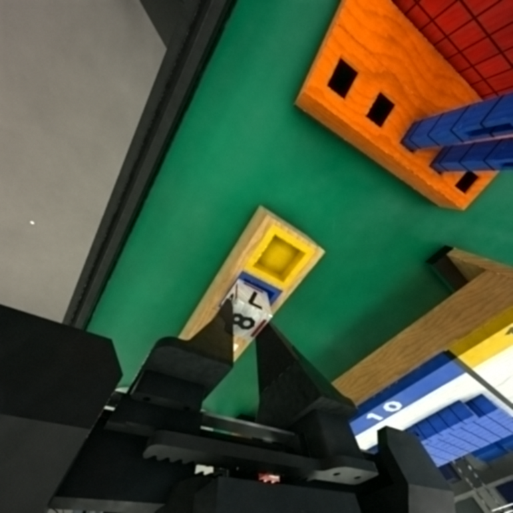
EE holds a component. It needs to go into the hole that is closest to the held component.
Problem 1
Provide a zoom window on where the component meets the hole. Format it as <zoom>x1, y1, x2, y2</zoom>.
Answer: <zoom>190, 250, 300, 360</zoom>
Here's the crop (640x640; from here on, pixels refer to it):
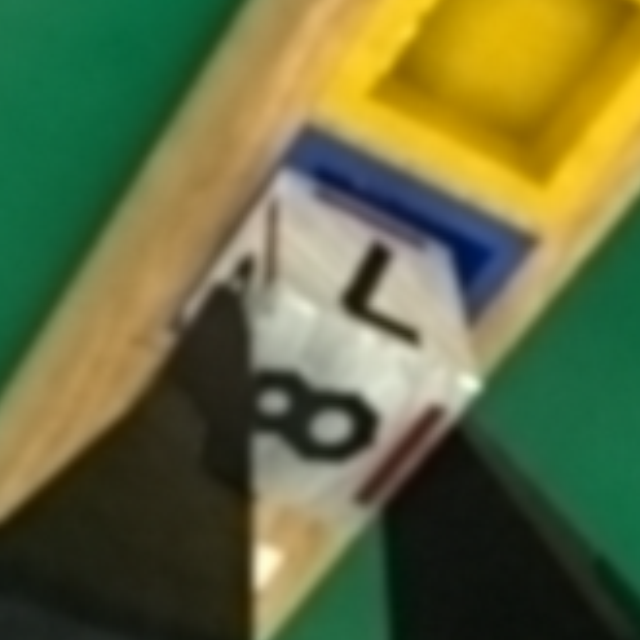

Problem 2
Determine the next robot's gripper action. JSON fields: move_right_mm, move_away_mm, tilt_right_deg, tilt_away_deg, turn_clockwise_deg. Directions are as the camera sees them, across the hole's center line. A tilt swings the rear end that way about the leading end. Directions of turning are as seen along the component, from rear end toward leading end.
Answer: {"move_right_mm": 5.6, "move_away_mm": 2.5, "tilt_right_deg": 1, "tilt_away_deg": 1, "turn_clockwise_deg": -1}
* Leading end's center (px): (317, 278)
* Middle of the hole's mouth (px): (353, 284)
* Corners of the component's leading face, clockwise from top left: (284, 165), (449, 249), (346, 380), (185, 307)
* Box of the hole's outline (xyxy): [213, 165, 493, 389]

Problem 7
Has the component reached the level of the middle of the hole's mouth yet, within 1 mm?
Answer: Yes
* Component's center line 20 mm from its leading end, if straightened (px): (321, 370)
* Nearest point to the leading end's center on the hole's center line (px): (353, 288)
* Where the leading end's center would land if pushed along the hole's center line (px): (317, 274)
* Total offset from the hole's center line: 6 mm
